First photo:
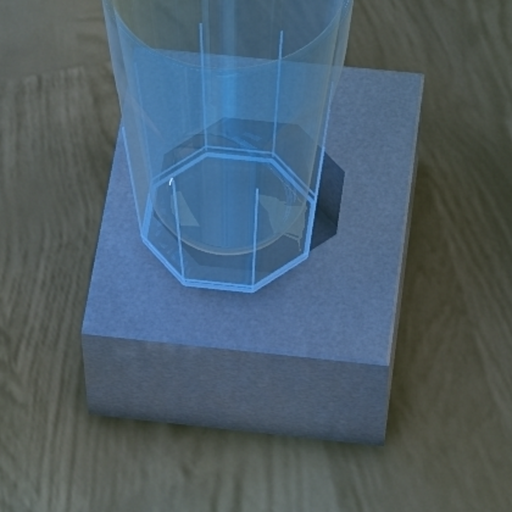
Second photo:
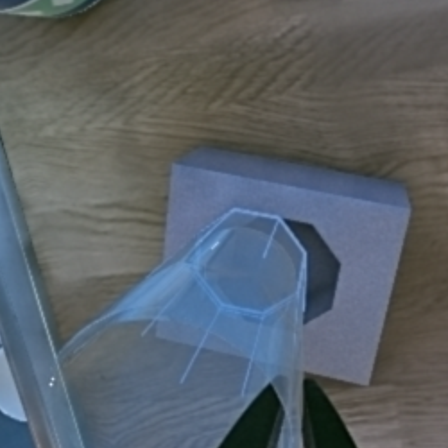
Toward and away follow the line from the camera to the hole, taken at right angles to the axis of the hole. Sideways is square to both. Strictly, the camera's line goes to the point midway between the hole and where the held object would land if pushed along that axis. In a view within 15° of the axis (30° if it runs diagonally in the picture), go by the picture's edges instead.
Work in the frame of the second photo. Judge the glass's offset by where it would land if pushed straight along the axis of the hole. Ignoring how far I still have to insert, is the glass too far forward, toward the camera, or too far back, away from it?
It's too far forward.

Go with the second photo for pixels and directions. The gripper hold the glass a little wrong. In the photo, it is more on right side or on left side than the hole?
Left side

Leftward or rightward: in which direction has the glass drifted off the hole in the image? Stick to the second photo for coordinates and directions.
Leftward

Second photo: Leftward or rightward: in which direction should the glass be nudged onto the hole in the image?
Rightward
